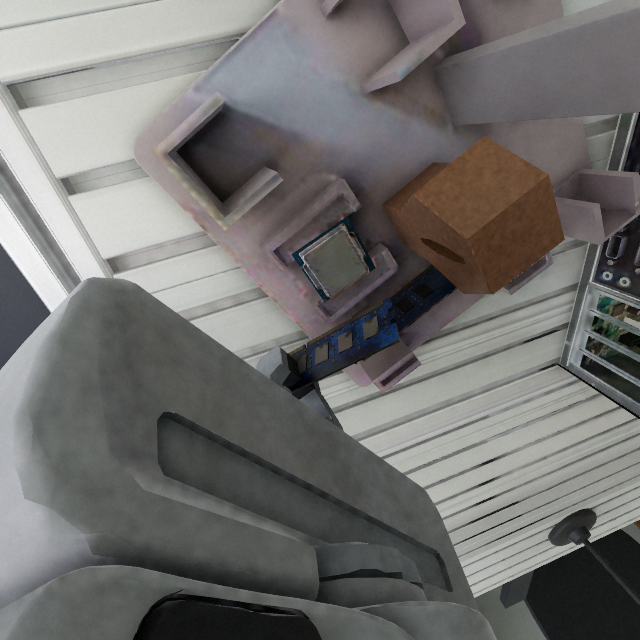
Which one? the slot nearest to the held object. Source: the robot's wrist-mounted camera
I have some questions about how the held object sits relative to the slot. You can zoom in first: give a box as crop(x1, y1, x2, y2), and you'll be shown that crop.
crop(270, 110, 640, 480)
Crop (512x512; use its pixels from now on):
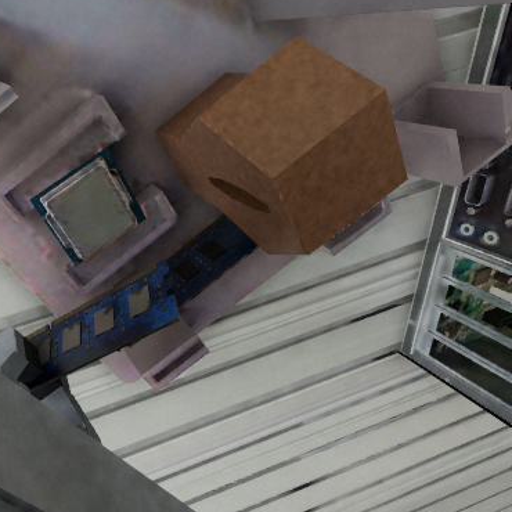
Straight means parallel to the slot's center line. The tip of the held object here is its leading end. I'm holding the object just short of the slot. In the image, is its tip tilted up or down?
Down
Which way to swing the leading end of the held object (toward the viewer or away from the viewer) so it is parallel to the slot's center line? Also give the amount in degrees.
Away, 20 degrees
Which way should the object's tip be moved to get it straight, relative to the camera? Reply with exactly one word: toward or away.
away
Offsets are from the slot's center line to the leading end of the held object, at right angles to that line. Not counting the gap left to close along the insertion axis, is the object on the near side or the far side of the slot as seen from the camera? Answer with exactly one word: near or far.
near
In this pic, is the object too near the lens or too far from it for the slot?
Too near
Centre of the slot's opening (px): (236, 193)
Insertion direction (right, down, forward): [0.78, -0.62, -0.09]
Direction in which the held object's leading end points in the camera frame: [0.78, -0.45, -0.43]
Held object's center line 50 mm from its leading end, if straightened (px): (57, 377)
